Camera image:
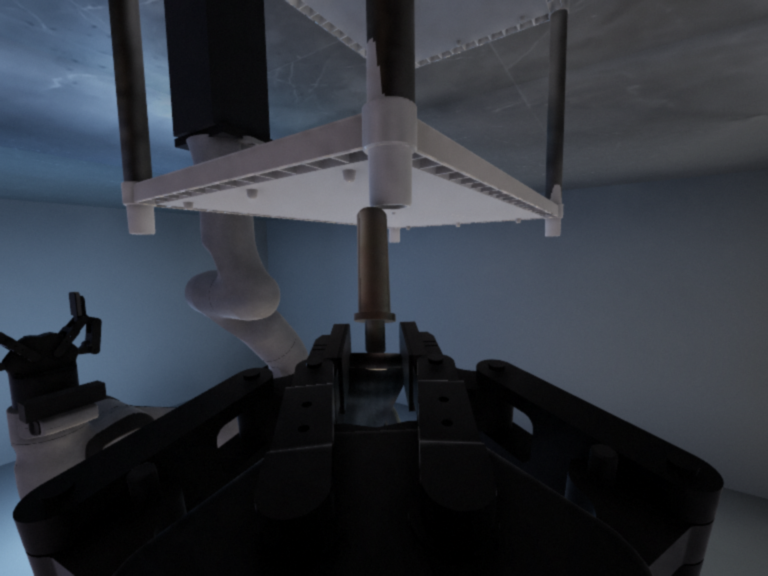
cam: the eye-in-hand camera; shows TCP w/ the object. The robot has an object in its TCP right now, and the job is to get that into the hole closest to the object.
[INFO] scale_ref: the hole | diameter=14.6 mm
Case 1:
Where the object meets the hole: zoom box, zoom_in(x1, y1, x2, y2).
zoom_in(310, 180, 450, 320)
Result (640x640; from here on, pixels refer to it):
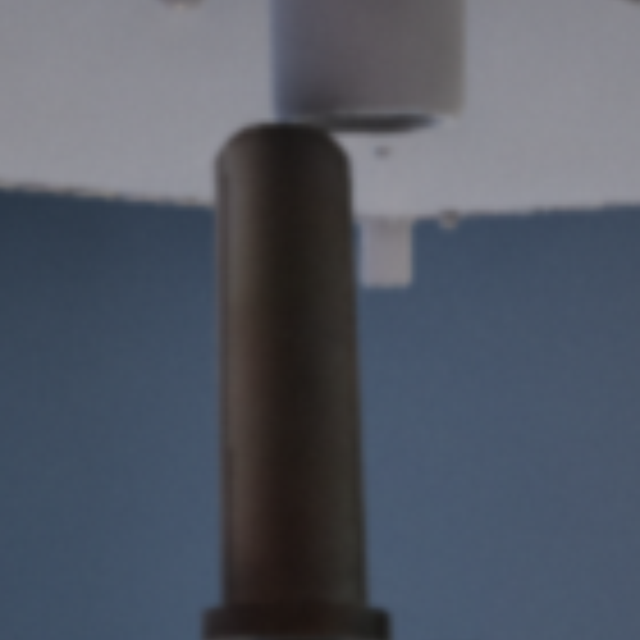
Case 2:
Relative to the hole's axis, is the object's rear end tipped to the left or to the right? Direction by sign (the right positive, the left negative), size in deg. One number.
-1
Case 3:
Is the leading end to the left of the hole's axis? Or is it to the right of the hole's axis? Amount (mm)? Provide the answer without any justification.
left, 9.0 mm
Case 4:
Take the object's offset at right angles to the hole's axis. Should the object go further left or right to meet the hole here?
right
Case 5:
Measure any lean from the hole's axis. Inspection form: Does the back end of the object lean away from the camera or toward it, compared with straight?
The back end leans 13° toward the camera.
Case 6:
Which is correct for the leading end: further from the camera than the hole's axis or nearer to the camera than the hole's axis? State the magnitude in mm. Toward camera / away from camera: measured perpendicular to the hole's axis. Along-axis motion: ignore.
Hard to tell from this view: somewhere between 12.0 mm nearer and 3.0 mm further. A closer look or another angle would help.
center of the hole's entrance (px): (369,123)
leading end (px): (281,139)
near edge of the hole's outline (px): (370,113)
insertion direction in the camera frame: [-0.02, -1.00, -0.10]
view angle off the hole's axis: 83°
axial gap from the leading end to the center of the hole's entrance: 2.1 mm
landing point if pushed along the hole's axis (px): (281,117)
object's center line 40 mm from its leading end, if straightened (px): (289,531)
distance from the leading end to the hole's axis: 10.4 mm
